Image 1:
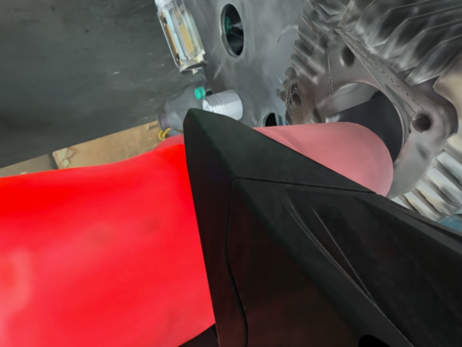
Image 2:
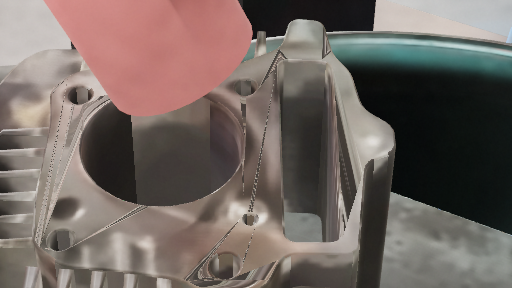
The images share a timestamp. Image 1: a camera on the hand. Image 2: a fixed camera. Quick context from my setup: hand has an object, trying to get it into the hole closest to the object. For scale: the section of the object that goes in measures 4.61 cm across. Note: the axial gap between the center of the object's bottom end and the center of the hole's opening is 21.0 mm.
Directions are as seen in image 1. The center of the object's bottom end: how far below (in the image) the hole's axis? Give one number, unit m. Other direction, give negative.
0.0147
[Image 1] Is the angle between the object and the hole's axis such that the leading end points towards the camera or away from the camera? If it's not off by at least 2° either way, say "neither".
Away
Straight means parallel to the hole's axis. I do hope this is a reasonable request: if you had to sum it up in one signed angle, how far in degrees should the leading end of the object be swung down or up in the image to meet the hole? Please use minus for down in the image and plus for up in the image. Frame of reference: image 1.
+3°
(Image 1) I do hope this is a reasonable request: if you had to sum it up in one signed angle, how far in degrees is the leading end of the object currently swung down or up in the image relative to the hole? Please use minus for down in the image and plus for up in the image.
-3°
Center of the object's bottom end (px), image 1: (340, 169)
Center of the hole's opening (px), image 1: (358, 129)
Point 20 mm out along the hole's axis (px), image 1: (329, 142)
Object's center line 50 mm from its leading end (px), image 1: (286, 190)
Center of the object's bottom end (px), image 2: (181, 61)
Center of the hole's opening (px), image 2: (162, 144)
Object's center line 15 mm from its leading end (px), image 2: (156, 22)
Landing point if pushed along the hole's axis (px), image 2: (182, 112)
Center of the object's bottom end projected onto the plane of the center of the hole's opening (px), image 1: (371, 155)
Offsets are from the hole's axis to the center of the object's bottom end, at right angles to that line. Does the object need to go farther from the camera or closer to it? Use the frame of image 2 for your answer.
Closer to the camera, by 13.2 mm.
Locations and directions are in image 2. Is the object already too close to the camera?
No
